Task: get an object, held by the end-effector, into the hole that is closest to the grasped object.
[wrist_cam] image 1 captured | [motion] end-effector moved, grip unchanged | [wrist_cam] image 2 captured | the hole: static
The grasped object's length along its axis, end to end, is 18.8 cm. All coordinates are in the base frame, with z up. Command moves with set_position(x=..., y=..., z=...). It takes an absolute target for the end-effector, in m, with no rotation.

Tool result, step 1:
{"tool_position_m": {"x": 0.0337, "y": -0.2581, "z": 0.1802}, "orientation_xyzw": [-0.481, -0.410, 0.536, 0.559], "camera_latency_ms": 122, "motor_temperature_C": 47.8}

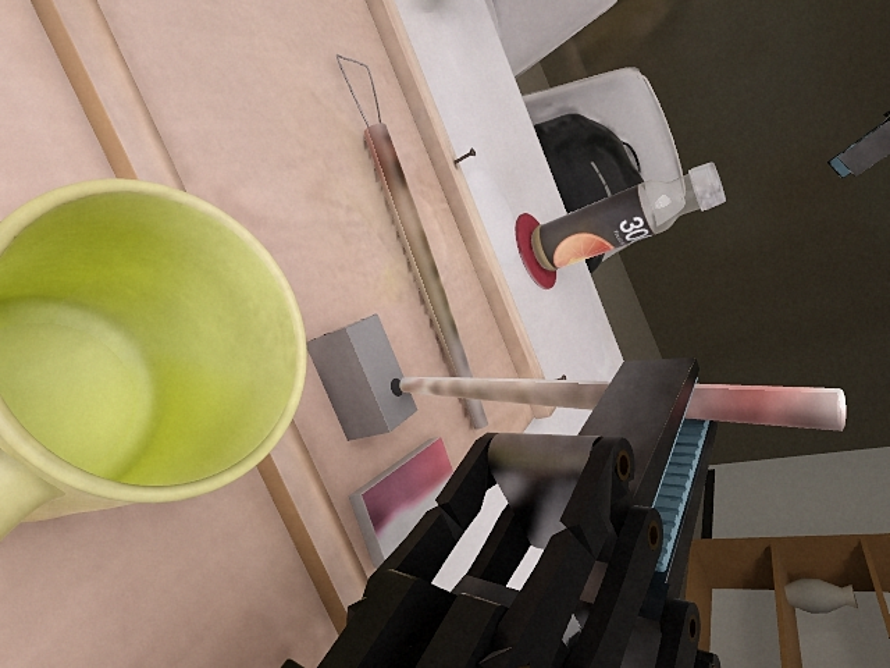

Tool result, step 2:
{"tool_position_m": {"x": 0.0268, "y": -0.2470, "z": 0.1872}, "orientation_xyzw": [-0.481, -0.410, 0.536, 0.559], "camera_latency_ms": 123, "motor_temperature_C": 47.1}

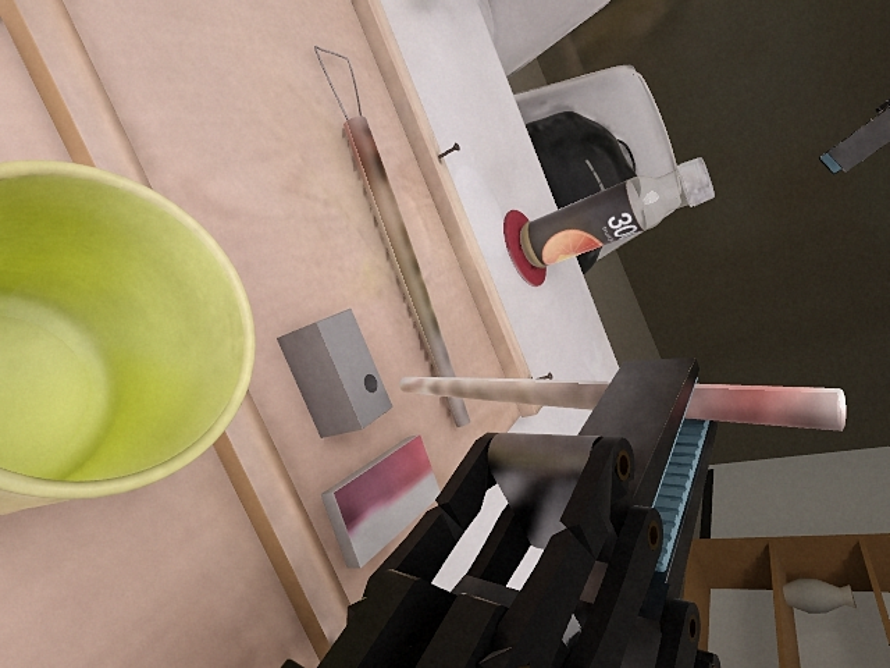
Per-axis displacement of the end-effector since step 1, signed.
{"x": -0.0069, "y": 0.0111, "z": 0.0070}
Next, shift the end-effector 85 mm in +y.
set_position(x=0.0268, y=-0.1620, z=0.1872)
